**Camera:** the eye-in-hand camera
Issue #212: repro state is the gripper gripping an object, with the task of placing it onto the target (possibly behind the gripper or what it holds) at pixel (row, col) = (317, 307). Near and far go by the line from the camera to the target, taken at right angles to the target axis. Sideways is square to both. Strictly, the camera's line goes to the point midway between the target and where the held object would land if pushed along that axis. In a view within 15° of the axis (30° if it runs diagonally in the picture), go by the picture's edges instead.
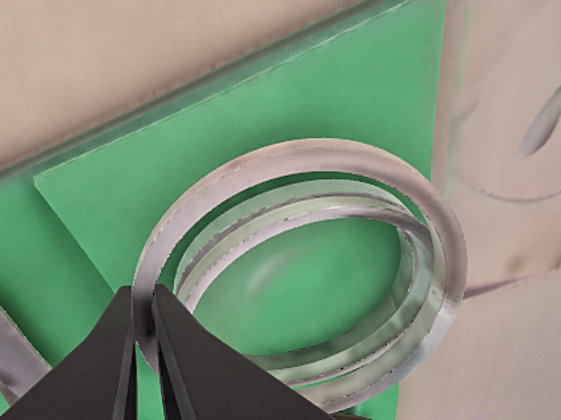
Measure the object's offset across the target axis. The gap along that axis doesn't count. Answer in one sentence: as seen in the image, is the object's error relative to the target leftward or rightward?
Its error is leftward.

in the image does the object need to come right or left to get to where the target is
right

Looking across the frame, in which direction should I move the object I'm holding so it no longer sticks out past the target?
To the right.

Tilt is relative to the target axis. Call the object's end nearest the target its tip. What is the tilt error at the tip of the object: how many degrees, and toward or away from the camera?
9° away from the camera

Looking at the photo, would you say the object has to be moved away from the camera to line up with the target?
Yes

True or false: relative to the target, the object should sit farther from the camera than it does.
True

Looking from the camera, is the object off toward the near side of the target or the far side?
Near side
